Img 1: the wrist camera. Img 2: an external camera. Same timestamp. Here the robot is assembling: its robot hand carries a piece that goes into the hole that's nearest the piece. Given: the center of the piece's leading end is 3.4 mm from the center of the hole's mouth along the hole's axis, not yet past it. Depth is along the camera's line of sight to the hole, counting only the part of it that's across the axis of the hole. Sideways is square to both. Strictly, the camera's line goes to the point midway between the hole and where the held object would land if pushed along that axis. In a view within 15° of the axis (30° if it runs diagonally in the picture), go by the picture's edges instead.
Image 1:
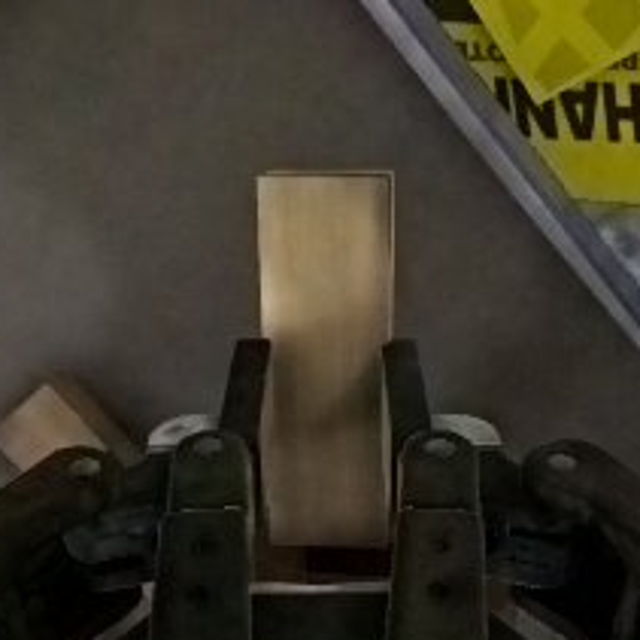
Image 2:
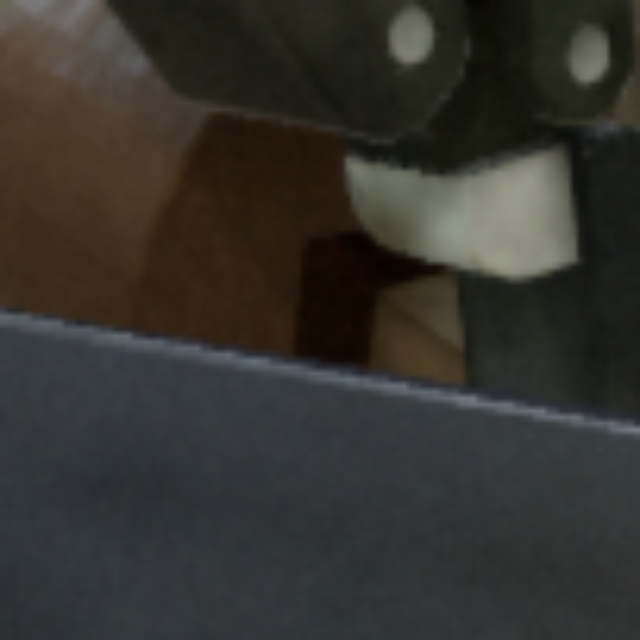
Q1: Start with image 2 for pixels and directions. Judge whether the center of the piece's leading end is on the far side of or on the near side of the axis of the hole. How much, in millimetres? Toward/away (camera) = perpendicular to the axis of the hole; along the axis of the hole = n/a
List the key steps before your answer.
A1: Image 2: leading end at (458, 324), hole at (396, 289)
Image 1: leading end at (331, 533), hole at (359, 557)
Let g be the gap along the axis, d the offset away from image 2's camera, and s the offset downward in image 2
s ≈ -0.5 mm
In image 2 it looks 8.0 mm out along the axis: 0.72 g + 0.7 d = 8.0
In image 1 it looks -6.3 mm across the axis (right is positive): -0.75 d + 0.66 s = -6.3
Solving: g = 3.4 mm, d = 8.0 mm
So: 8.0 mm to the far side
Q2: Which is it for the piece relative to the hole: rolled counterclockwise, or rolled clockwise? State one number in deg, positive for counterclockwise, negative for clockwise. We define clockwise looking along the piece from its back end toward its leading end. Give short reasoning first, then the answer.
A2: Across its leading end, its midline runs from (451, 382) to (464, 264)
Matched to the hole, that would run from (448, 383) to (467, 264)
So it's rolled about 3° counterclockwise
So: 3
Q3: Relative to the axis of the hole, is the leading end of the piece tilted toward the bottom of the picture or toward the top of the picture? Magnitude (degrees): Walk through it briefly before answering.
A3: Leading end at (458, 324)
10 mm back along its center line: (515, 363)
If it were straight, that would be at (514, 362)
The difference has a component of 0.2 px toward the bottom of the picture
At about 9.38 px/mm, that's 0.2 / 9.38 = 0.0 mm
Its back end leans asin(0.0 / 10) = 0° that way
So: 0°
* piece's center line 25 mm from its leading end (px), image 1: (330, 425)
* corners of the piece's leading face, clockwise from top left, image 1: (279, 517), (390, 521), (387, 549), (269, 545)
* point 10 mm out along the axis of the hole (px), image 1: (360, 515)
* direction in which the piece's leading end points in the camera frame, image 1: [0.01, 0.94, 0.33]
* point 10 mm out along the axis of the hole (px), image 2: (452, 326)
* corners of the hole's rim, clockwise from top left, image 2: (304, 239), (498, 202), (479, 334), (289, 379)
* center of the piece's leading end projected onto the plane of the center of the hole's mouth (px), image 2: (439, 312)
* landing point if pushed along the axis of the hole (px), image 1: (331, 546)
